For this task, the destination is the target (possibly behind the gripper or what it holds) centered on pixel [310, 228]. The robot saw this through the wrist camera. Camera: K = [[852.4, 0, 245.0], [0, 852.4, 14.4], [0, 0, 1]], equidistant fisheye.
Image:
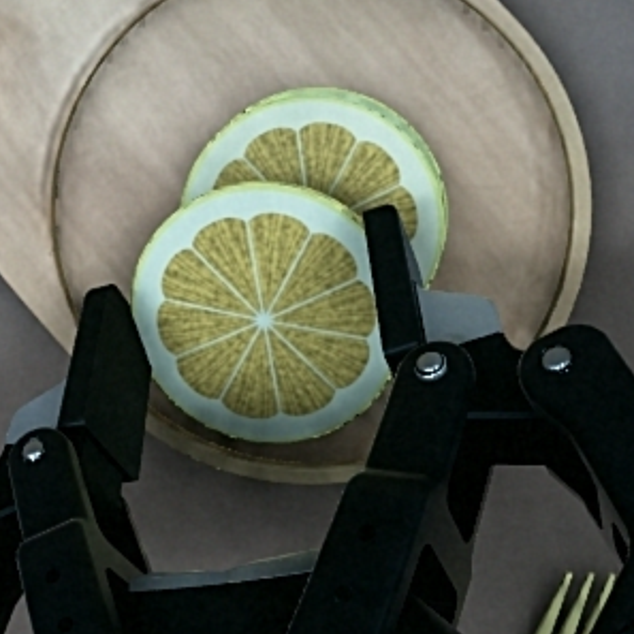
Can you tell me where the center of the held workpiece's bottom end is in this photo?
(267, 314)

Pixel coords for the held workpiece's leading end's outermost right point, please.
(406, 317)

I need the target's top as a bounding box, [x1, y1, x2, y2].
[178, 94, 443, 357]

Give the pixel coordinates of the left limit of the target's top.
(177, 226)

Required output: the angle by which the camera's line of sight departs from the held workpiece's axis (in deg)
21

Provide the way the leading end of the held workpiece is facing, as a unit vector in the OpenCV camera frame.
[0.20, 0.02, 0.98]

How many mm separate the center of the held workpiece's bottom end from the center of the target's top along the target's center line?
Hard to tell when looking along the axis: about 0 to 12 mm. A look from the side would help.

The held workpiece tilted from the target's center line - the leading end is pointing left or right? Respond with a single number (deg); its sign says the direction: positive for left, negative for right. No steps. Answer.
-5

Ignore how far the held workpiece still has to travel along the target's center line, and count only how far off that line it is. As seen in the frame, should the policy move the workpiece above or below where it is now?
Above
